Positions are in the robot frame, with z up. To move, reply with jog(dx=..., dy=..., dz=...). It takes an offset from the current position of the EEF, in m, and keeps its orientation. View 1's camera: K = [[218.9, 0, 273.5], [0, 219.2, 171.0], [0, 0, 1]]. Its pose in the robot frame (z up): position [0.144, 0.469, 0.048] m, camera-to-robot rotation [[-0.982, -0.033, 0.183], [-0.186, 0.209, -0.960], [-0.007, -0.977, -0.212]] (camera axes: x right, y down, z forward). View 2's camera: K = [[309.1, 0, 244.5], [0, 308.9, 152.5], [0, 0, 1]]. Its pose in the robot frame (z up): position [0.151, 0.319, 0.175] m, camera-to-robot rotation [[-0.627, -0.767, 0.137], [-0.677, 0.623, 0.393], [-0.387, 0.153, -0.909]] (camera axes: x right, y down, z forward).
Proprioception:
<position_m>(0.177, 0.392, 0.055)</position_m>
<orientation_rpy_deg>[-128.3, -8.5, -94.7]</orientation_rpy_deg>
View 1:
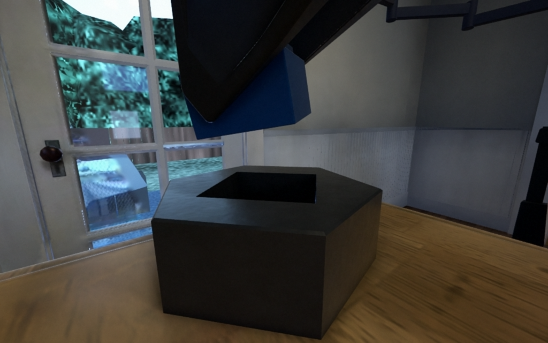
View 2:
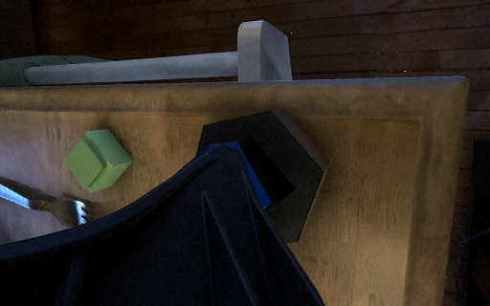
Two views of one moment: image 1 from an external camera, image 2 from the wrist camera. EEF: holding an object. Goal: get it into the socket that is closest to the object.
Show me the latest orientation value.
[-128.3, -8.5, -94.7]
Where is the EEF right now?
(0.177, 0.392, 0.055)
